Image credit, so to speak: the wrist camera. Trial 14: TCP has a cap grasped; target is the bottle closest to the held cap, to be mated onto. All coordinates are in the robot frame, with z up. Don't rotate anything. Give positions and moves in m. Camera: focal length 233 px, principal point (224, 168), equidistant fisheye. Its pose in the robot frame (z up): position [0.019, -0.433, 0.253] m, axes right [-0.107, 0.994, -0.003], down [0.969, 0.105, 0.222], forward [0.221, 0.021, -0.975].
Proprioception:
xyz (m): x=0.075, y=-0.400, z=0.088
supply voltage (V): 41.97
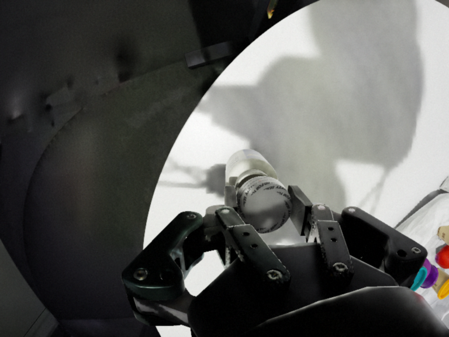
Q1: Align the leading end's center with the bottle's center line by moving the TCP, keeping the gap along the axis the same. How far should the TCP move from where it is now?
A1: x=-0.002, y=-0.004, z=0.000
